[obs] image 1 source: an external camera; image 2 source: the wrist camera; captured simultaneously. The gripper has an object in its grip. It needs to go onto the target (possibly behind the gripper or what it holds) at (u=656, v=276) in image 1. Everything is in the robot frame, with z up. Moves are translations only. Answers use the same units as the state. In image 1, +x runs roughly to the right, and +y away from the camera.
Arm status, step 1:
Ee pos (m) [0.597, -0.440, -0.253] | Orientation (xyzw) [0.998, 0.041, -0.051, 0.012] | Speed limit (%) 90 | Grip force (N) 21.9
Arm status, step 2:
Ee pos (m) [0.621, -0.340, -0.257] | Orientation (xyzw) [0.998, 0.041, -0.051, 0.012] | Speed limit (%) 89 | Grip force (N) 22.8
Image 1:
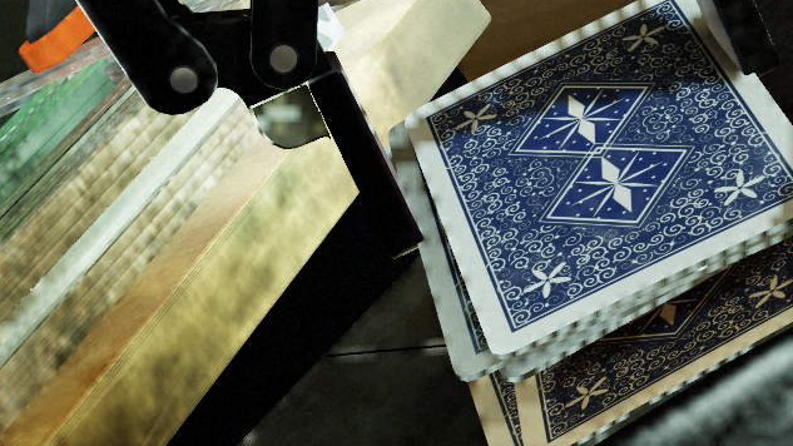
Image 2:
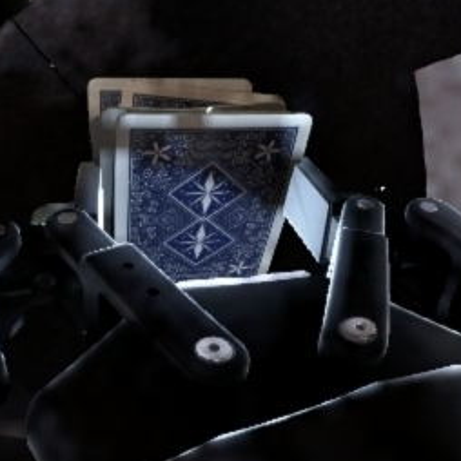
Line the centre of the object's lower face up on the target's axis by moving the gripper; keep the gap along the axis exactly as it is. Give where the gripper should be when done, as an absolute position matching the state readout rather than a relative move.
[0.623, -0.344, -0.257]
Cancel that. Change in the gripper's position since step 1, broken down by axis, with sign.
[0.024, 0.100, -0.004]
